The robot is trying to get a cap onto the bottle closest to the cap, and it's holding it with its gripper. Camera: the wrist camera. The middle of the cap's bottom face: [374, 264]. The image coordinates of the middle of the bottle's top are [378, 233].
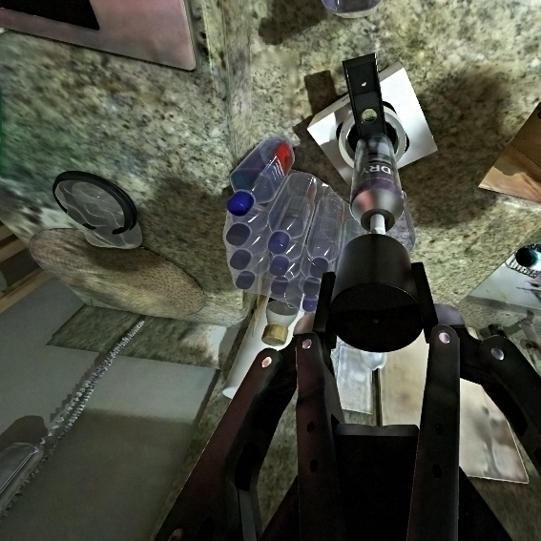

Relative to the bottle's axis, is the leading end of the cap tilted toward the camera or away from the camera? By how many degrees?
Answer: 15.9° away
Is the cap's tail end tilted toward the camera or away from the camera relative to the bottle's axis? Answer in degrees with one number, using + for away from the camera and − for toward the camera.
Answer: -15.9
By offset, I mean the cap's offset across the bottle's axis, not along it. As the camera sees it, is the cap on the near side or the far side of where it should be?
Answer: the far side
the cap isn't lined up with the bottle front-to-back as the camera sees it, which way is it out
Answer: back, away from the camera
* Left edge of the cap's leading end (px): [339, 264]
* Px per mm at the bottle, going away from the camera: 0.8
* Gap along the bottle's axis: 28 mm
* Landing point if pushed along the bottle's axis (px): [373, 235]
